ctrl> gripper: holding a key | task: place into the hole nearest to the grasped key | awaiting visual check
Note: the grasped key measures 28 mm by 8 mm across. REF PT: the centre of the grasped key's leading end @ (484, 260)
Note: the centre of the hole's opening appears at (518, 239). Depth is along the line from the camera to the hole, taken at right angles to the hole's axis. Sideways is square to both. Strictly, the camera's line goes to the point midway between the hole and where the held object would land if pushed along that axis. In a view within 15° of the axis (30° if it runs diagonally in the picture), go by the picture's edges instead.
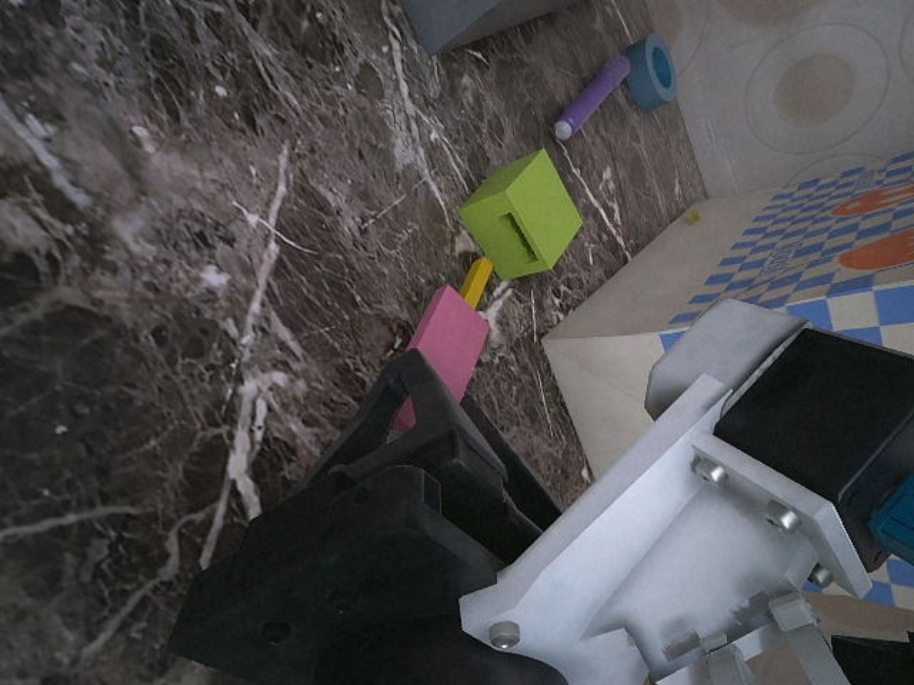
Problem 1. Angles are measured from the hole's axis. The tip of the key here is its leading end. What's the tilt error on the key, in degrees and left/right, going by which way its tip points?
11° left

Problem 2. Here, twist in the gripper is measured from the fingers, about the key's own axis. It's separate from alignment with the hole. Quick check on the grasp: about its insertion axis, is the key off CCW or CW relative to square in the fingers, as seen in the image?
CCW

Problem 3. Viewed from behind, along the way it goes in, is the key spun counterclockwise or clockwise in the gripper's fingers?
counterclockwise

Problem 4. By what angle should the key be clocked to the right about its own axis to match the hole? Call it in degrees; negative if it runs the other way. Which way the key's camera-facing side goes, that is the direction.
6

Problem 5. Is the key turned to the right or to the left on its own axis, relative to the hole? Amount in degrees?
Left, 6°
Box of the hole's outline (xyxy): [497, 212, 539, 264]
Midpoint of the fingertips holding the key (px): (433, 384)
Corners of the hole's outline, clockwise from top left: (497, 217), (510, 212), (539, 260), (525, 264)
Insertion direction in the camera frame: [0.50, -0.67, 0.55]
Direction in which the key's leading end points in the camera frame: [0.32, -0.75, 0.57]
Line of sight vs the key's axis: 45°
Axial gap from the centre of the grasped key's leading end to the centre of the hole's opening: 23.9 mm
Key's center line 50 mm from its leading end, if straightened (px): (428, 329)
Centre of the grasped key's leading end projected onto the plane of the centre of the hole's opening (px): (507, 233)
